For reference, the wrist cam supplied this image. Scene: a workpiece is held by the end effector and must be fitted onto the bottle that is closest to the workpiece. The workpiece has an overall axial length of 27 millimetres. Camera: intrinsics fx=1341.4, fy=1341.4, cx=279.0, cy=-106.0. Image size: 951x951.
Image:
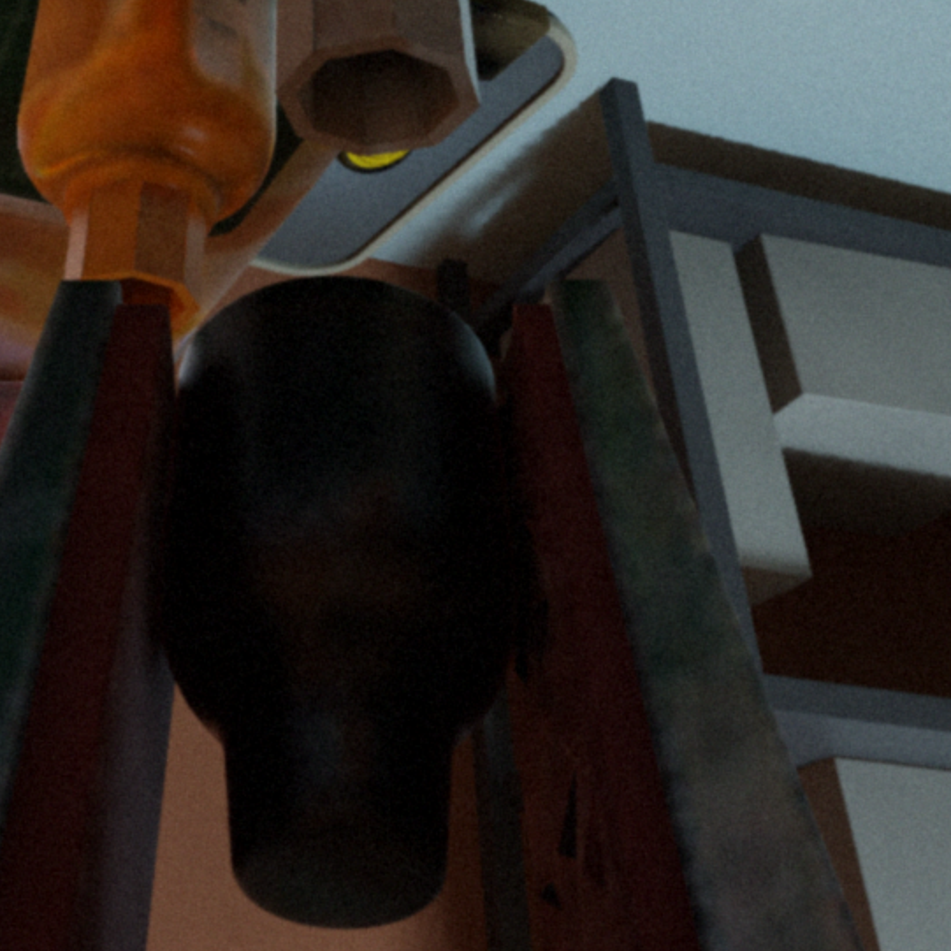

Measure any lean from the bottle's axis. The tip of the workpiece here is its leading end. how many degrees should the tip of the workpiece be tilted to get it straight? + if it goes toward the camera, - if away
+15°

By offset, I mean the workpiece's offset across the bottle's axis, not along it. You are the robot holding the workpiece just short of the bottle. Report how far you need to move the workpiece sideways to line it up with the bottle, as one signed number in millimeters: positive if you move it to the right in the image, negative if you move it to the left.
+3.4 mm

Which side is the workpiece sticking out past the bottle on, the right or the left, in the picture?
left
